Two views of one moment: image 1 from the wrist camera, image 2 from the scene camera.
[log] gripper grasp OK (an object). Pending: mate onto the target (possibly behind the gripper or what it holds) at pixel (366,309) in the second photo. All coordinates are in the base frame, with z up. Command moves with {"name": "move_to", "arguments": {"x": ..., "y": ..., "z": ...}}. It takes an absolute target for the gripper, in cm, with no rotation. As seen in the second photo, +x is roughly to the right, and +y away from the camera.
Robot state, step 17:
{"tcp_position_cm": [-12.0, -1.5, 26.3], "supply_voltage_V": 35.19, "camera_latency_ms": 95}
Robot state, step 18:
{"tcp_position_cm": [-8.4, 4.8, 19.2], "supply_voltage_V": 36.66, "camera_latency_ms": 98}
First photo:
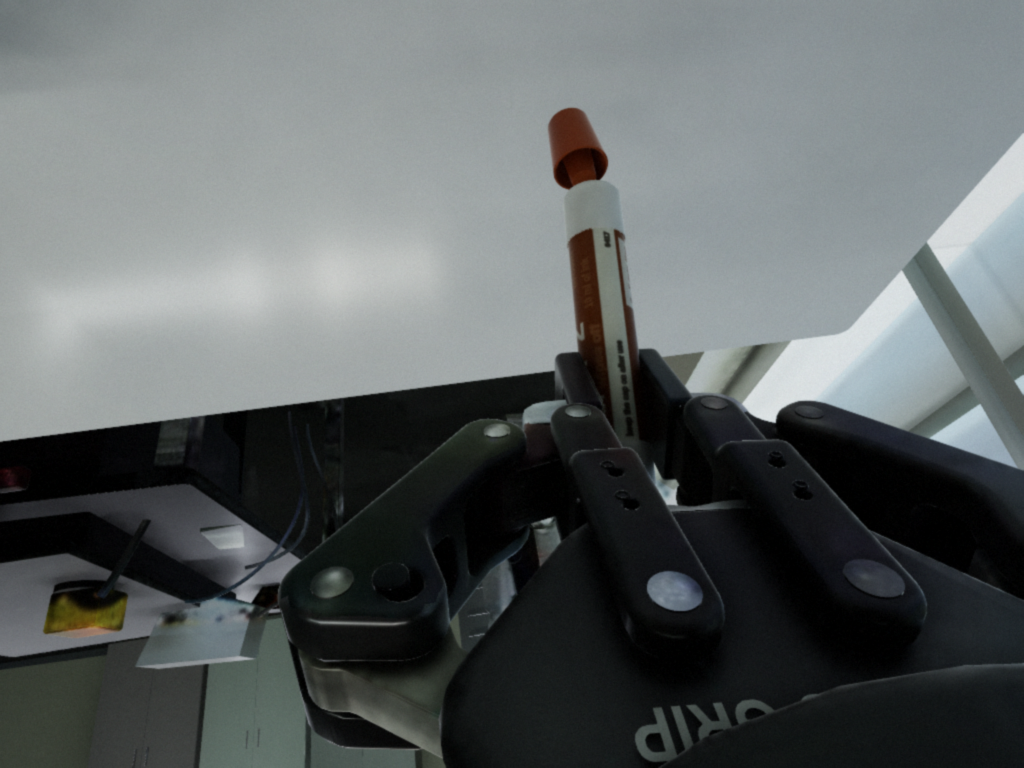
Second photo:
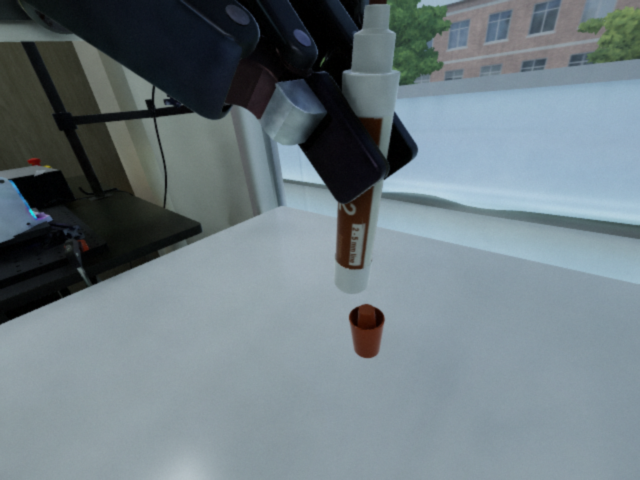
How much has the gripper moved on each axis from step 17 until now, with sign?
[3.6, 6.3, -7.1]

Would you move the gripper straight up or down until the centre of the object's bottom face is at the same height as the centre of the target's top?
{"name": "move_to", "arguments": {"x": -8.4, "y": 4.8, "z": 17.6}}
